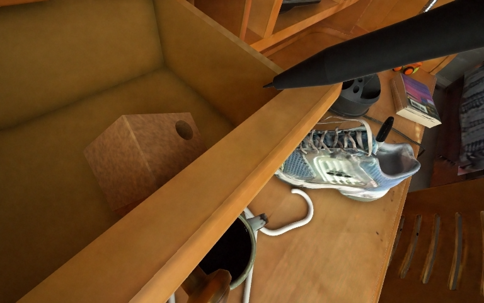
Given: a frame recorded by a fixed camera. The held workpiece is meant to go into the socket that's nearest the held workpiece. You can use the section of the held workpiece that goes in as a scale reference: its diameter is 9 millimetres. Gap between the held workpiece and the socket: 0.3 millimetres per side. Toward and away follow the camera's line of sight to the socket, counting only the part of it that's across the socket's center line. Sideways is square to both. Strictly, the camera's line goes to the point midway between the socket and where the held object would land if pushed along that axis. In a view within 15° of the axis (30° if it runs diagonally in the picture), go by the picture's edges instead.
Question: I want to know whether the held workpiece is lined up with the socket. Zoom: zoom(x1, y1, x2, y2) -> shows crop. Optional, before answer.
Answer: zoom(130, 0, 370, 240)
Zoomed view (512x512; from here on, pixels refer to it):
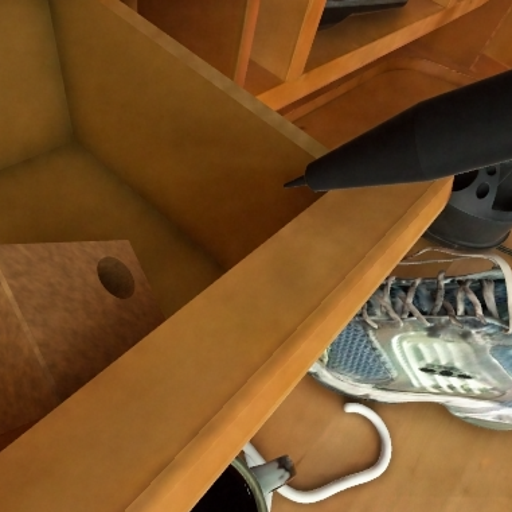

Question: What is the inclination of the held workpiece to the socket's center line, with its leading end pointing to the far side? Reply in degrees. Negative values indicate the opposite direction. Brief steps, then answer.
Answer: If it were straight, the held workpiece would be seen about 78° from end-on
It's seen about 58° from end-on
Its tail end leans 78 - 58 = 20° to the near side, so its leading end points to the far side
So: 20

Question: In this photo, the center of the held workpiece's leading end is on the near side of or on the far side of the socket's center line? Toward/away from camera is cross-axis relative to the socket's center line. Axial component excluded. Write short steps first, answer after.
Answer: Leading end at (283, 186), socket at (116, 277)
Gap along the axis ≈ 39.8 mm
Pushed straight in, it lands at (112, 289)
Its miss has a component of 10.4 px to the near side
Scale that way ≈ 3.25 px/mm
Offset = 10.4 / 3.25 = 3.2 mm
So: Near side

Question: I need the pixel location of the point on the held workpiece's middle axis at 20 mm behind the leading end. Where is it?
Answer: (423, 140)

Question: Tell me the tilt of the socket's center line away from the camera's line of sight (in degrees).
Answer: 50 degrees

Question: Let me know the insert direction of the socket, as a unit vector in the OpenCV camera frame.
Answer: [-0.81, 0.36, 0.46]
